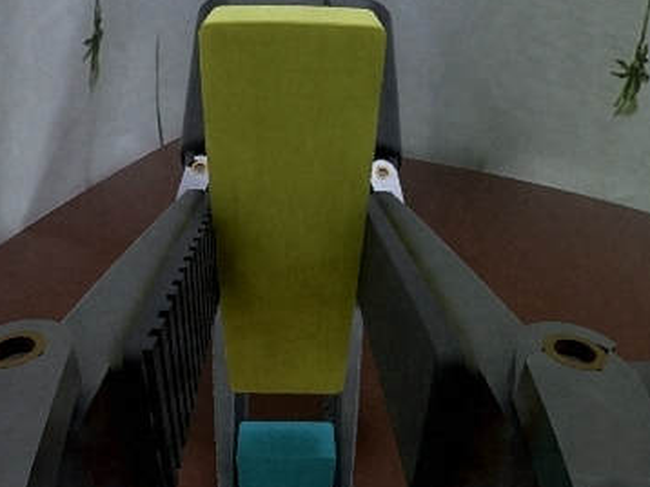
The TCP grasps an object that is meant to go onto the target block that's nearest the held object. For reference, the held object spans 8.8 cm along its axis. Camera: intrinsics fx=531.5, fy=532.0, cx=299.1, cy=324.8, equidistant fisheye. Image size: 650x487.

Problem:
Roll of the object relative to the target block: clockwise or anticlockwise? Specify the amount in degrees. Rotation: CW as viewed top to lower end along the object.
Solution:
1° clockwise
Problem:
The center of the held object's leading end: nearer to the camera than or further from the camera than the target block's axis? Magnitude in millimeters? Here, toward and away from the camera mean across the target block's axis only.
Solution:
0.7 mm nearer
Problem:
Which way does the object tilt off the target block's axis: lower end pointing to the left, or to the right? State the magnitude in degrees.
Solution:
0°
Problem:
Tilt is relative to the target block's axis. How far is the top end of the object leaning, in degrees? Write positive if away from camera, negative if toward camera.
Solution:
-9°
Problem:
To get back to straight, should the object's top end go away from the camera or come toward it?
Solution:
Away
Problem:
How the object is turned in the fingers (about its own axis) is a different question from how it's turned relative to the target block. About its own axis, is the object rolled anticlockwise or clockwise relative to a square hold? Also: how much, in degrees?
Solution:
1° clockwise
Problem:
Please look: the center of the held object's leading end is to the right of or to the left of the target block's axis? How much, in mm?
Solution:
0.3 mm left
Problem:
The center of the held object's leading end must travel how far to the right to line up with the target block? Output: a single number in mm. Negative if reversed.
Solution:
+0.3
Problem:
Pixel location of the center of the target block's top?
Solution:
(286, 438)
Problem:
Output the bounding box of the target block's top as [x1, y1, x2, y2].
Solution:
[236, 419, 335, 457]
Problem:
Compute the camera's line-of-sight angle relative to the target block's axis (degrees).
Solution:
42
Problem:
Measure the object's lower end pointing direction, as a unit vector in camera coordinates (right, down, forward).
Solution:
[-0.03, 0.70, 0.71]
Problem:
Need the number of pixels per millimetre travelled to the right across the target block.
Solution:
3.4
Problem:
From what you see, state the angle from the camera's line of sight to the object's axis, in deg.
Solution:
39
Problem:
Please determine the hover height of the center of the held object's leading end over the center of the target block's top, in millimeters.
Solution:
25.7
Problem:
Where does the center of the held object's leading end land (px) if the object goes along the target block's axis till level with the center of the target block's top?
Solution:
(285, 440)
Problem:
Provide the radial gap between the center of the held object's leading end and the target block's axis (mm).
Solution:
0.7
